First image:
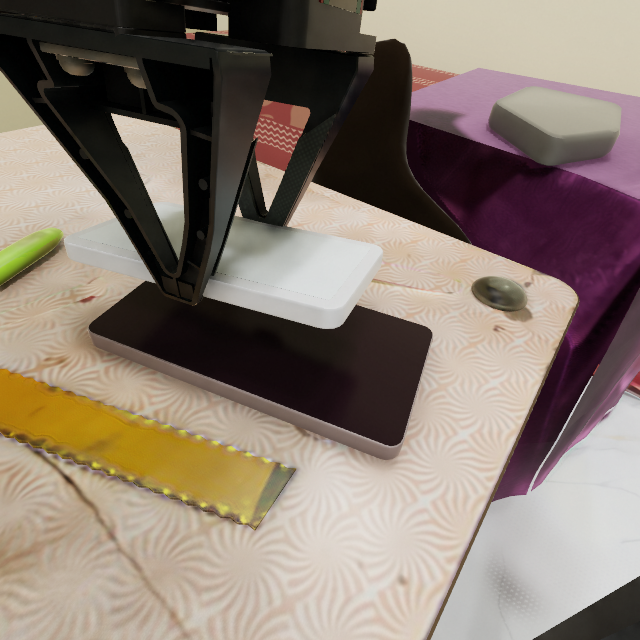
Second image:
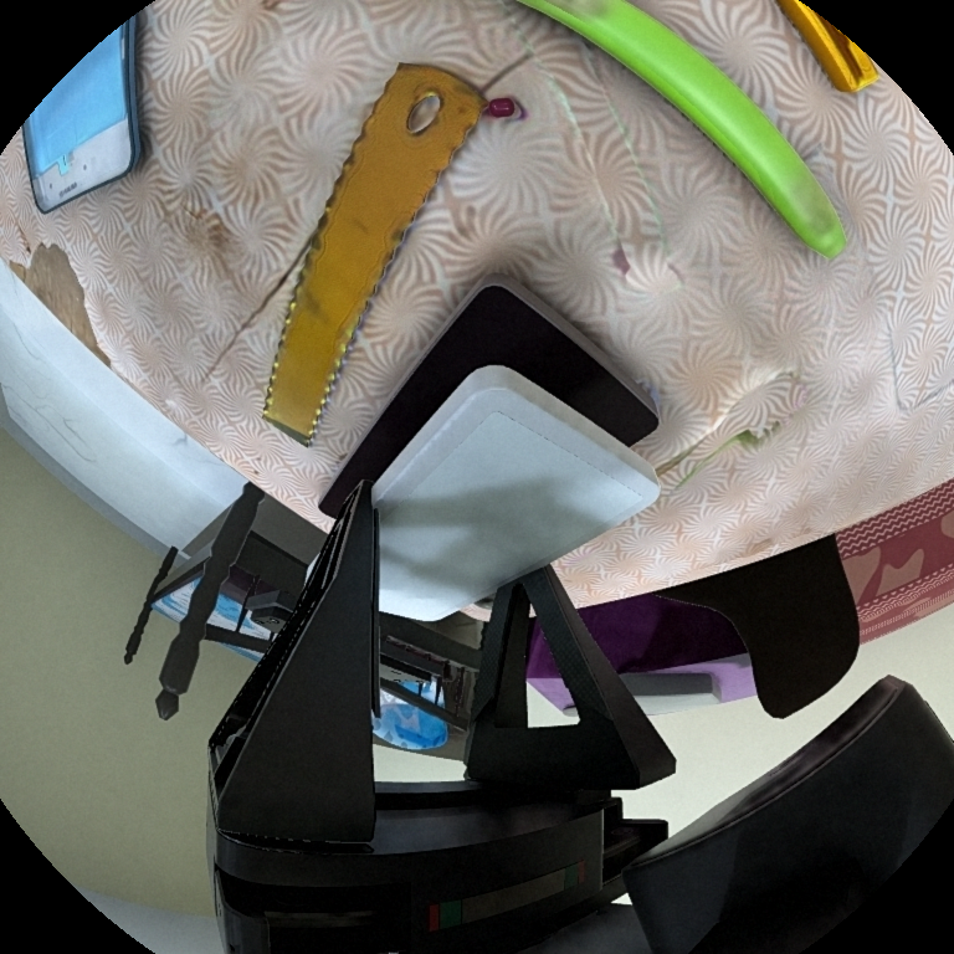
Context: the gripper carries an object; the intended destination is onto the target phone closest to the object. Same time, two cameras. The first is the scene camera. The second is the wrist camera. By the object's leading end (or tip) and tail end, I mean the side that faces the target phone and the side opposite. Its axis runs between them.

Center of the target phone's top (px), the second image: (452, 475)
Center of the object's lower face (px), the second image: (448, 533)
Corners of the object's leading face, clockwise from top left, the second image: (487, 351), (661, 469), (433, 606), (304, 571)
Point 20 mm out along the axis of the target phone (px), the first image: (267, 293)
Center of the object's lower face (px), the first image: (229, 261)
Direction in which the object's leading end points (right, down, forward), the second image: [-0.03, -0.78, 0.63]

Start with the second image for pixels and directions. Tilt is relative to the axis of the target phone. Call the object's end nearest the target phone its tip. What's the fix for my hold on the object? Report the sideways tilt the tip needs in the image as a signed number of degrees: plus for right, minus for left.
9°

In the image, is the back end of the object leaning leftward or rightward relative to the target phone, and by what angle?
Rightward, 9°
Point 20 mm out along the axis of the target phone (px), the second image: (443, 519)
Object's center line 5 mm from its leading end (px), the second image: (448, 548)
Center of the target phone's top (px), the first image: (267, 328)
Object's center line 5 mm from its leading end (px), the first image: (228, 249)
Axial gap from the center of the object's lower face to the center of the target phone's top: 33.9 mm
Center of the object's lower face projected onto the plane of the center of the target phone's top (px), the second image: (464, 450)
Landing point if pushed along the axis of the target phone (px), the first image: (234, 325)

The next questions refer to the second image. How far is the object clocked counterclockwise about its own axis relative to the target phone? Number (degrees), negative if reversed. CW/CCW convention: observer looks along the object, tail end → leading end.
-1

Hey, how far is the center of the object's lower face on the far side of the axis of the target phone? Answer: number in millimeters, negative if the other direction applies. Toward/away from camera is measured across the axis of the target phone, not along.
-14.9

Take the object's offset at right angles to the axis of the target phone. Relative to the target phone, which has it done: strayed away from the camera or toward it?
toward
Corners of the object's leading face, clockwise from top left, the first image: (60, 258), (162, 215), (384, 263), (337, 334)
